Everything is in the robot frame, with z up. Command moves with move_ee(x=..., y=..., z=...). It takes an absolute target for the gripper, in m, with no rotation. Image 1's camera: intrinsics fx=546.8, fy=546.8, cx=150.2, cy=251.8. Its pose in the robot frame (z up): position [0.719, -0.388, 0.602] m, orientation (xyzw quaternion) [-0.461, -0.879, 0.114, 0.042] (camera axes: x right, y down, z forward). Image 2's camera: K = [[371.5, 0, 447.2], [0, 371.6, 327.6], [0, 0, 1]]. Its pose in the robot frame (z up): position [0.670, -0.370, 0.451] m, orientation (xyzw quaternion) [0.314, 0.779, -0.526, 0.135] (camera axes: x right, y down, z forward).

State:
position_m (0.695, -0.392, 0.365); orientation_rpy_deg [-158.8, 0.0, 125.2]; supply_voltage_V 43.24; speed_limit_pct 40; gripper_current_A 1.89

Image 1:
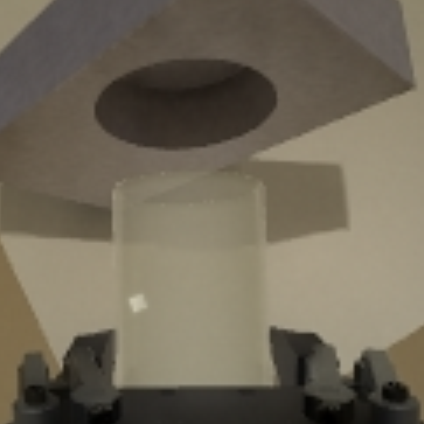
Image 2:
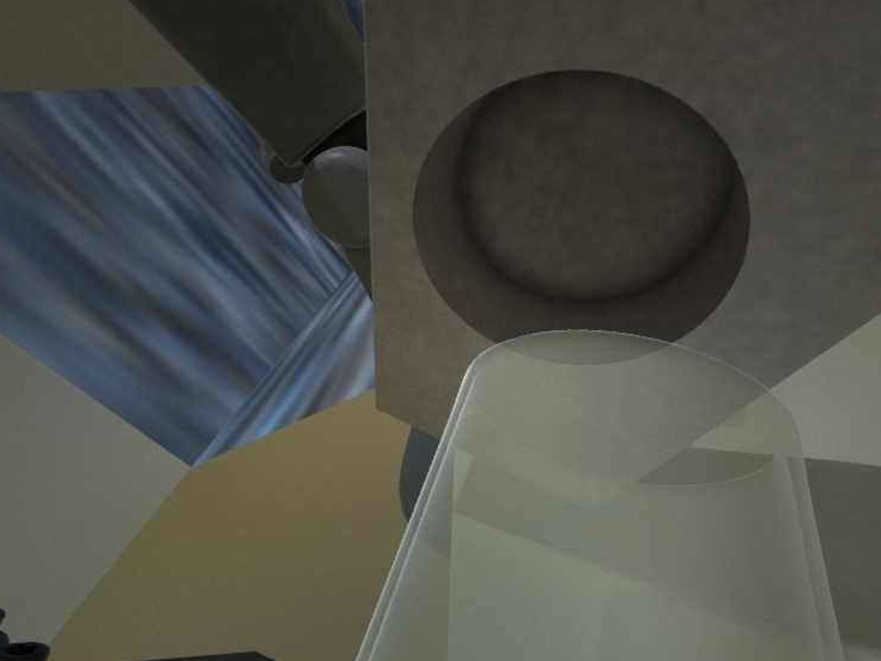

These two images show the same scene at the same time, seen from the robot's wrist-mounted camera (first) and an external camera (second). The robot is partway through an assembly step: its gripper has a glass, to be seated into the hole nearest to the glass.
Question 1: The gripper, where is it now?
(0.695, -0.392, 0.365)
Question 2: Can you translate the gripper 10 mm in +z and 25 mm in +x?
move_ee(x=0.720, y=-0.392, z=0.375)
